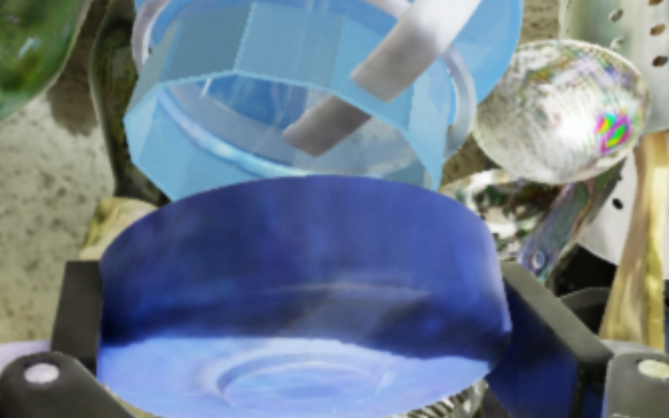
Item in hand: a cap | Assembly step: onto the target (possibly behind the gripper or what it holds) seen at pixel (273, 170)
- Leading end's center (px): (293, 269)
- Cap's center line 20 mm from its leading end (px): (304, 374)
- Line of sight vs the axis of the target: 60°
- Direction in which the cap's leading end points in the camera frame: [-0.02, -0.80, 0.60]
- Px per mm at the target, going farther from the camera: 2.4
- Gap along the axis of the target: 22.8 mm
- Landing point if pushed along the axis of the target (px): (315, 167)
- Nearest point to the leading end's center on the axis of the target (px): (250, 269)

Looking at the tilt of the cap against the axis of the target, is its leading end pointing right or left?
Left

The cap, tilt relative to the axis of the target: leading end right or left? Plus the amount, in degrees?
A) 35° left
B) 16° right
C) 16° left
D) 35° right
C

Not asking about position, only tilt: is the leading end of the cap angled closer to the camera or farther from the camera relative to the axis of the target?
Farther

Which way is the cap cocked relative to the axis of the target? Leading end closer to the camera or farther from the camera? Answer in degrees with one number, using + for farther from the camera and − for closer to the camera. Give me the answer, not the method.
2

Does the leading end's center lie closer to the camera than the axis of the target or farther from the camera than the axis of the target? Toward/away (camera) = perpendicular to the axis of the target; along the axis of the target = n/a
Closer

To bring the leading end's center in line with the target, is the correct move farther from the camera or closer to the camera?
Farther

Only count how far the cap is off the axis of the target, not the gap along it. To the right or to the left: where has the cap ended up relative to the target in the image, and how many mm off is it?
To the right, 8.1 mm

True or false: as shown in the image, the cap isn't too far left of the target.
True
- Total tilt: 16°
